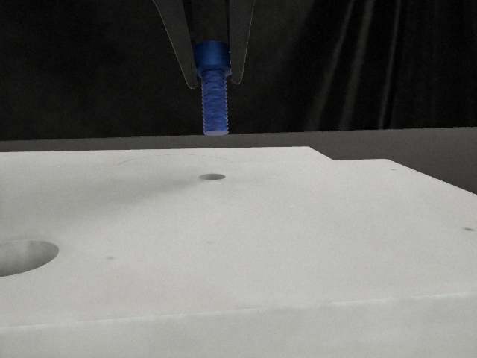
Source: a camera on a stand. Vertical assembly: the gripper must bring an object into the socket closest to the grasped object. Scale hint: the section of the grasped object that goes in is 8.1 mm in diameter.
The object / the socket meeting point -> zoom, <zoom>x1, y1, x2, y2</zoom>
<zoom>130, 10, 330, 210</zoom>
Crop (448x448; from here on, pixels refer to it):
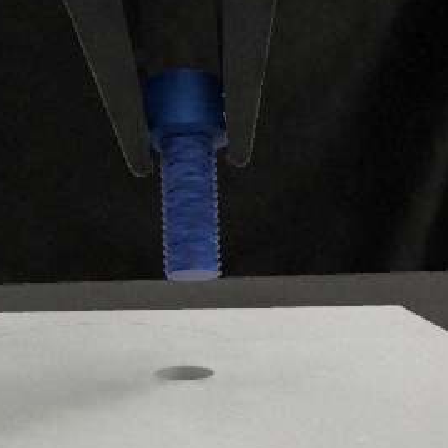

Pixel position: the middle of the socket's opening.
x=184, y=372

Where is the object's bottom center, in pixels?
x=192, y=276

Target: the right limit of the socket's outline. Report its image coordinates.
x=214, y=372

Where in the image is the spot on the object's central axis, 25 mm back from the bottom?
x=186, y=108

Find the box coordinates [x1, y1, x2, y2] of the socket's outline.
[154, 365, 214, 379]

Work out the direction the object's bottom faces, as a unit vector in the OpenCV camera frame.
[0.05, 0.99, -0.12]

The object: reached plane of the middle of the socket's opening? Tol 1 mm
no

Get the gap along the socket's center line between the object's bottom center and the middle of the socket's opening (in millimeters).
15 mm

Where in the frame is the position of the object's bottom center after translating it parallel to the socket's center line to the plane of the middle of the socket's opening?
x=193, y=379

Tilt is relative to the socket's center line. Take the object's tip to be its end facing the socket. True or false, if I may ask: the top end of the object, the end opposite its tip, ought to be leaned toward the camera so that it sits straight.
True

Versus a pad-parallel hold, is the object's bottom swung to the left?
yes

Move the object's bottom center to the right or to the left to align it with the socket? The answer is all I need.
left

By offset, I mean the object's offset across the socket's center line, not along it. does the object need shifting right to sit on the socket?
no

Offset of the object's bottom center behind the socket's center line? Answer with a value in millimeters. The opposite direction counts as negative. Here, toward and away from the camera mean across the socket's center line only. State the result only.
-5

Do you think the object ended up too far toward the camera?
Yes

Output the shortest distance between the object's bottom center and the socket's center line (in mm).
5 mm
